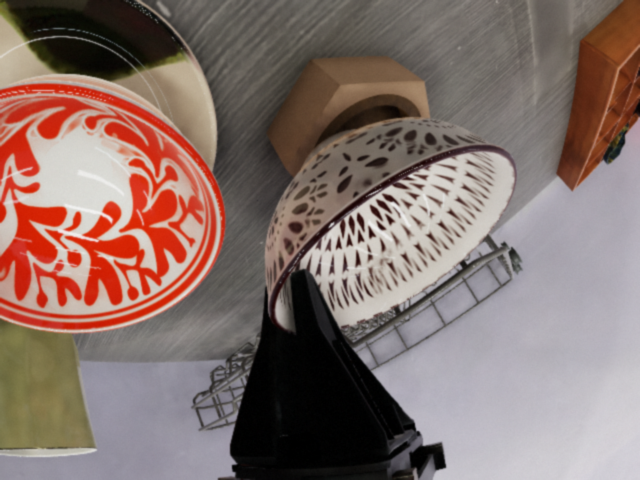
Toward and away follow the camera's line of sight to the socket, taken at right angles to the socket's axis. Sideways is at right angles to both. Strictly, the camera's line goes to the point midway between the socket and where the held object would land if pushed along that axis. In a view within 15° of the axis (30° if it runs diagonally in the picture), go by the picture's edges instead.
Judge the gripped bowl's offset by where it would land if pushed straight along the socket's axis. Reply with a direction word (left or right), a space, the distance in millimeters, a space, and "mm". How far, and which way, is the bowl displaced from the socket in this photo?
left 17 mm
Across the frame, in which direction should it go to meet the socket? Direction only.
right
